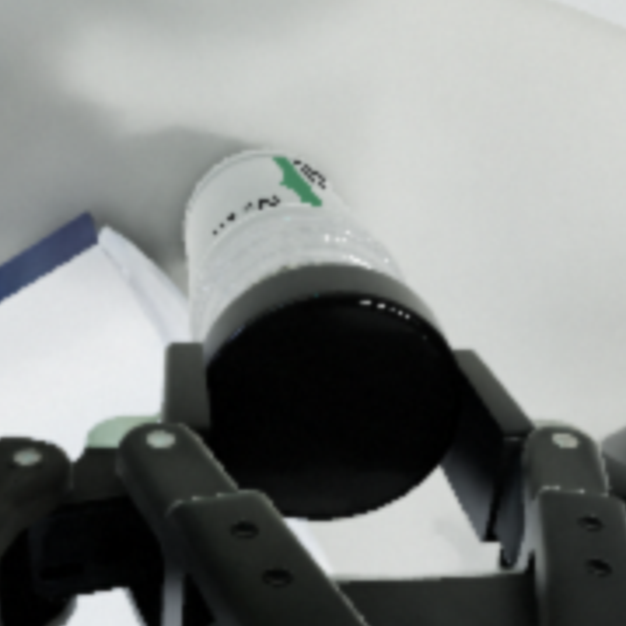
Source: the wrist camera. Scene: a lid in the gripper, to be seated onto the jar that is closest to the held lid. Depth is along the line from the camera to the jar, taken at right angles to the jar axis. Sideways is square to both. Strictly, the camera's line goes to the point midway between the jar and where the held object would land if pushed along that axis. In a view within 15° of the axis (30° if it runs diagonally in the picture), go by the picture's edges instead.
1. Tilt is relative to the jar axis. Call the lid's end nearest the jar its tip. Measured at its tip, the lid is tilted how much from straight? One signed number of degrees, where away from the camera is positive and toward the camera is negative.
-6°
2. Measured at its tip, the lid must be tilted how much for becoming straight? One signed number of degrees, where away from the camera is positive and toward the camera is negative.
+6°
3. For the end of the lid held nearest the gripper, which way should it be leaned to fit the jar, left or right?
right
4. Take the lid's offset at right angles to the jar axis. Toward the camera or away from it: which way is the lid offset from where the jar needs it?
Away
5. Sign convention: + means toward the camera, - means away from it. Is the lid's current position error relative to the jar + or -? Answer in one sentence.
The error is -.
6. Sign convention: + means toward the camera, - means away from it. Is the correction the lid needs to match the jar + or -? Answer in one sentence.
The correction is +.
